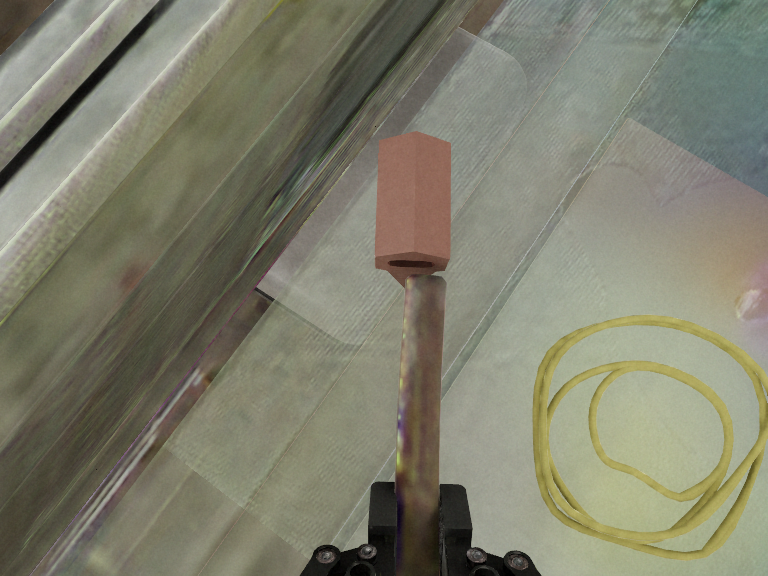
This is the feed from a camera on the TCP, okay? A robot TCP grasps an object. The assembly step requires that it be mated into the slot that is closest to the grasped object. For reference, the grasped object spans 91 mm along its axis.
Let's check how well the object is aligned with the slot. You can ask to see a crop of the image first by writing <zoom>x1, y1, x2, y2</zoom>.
<zoom>340, 220, 540, 420</zoom>
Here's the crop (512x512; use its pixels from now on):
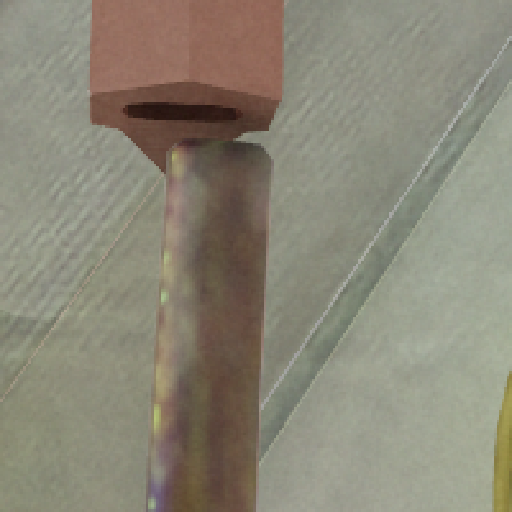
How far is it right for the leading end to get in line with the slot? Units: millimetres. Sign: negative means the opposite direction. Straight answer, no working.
-4.6
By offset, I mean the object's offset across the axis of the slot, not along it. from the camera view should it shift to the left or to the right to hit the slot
to the left
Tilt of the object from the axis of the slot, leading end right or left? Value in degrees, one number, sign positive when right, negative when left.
1
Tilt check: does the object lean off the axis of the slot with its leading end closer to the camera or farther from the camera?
Closer
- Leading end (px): [219, 143]
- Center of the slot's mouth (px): [182, 112]
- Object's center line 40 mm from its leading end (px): [209, 475]
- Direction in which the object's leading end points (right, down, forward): [0.04, -0.98, 0.20]
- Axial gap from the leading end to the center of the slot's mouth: 3.4 mm
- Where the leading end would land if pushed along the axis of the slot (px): [220, 116]
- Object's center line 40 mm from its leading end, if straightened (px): [214, 475]
